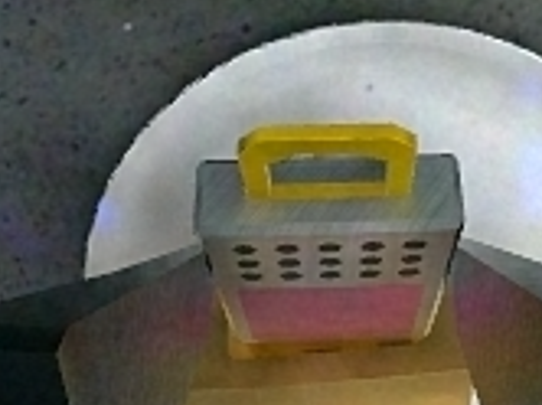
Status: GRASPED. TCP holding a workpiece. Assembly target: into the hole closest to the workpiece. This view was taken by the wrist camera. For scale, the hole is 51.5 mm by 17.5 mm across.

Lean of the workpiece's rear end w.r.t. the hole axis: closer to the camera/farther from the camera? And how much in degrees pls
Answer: closer, 9°
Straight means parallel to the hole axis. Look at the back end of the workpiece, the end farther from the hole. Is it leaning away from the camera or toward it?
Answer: Toward it
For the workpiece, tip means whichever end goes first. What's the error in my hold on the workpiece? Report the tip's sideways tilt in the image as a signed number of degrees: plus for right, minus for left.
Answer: -4°
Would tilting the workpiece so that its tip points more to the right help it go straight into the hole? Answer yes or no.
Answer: yes
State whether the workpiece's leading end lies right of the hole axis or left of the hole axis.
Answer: right
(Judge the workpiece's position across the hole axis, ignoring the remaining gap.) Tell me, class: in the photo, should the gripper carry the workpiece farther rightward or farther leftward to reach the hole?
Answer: It should carry it farther leftward.
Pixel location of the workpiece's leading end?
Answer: (331, 313)
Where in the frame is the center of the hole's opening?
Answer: (322, 322)
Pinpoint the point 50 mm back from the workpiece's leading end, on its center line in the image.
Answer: (329, 235)
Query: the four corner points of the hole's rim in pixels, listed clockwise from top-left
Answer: (228, 300), (416, 284), (422, 343), (227, 359)
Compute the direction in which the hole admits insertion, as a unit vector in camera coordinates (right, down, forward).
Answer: [0.11, 0.62, 0.77]
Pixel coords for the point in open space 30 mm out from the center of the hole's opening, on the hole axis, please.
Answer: (306, 267)
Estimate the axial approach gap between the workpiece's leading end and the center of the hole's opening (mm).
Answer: 5 mm
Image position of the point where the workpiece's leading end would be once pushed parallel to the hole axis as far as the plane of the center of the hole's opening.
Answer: (333, 321)
